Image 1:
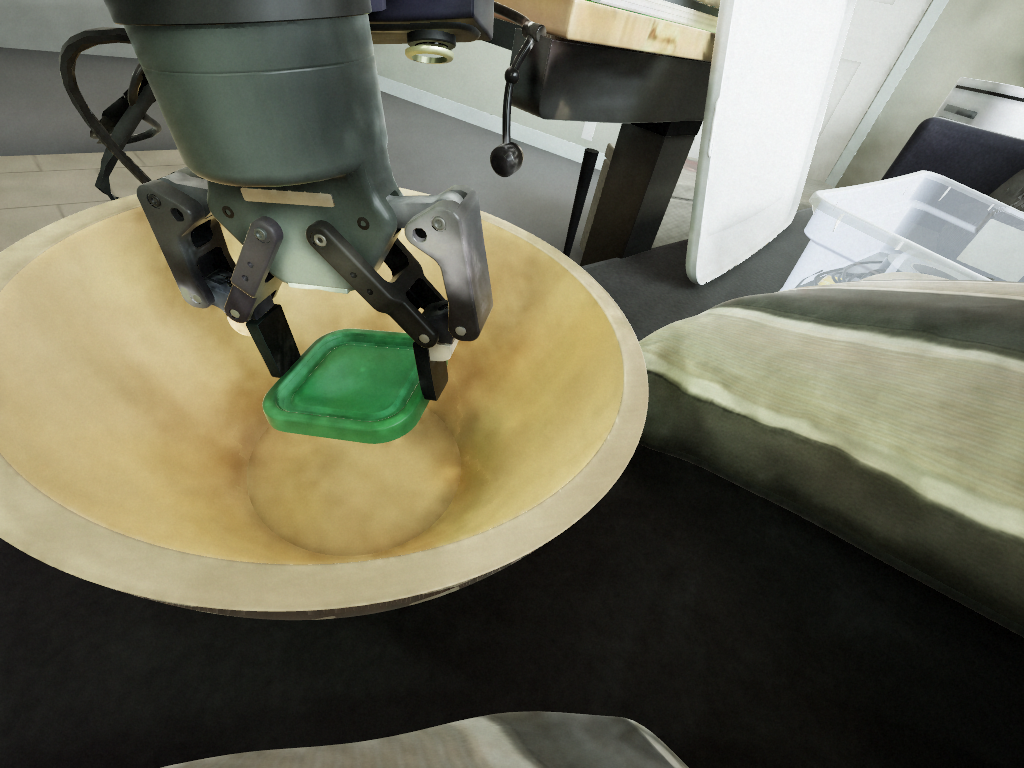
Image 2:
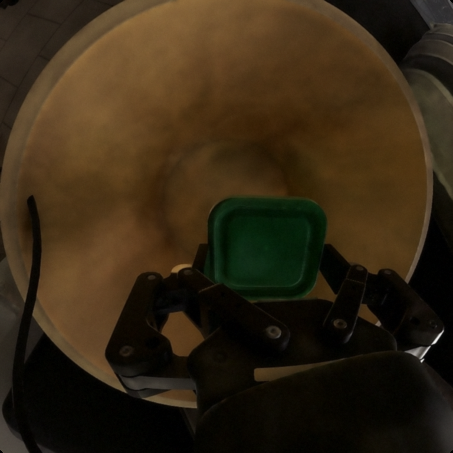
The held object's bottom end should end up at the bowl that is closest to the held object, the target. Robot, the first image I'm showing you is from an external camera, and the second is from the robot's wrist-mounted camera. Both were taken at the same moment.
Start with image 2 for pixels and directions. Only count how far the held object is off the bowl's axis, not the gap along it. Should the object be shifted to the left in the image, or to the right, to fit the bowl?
It should be shifted to the left.
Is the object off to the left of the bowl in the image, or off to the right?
It's off to the right.
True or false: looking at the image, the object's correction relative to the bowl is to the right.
False
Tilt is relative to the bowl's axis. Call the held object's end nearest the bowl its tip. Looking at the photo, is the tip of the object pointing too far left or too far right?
It's pointing too far right.
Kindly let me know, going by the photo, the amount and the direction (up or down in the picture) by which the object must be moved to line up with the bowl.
Up, 12.7 mm
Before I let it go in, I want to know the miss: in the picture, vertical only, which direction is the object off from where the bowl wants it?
Down
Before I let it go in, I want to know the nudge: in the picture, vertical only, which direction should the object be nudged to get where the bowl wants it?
Up
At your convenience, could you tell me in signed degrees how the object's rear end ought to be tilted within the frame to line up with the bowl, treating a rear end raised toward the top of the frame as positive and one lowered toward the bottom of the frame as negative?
+2°
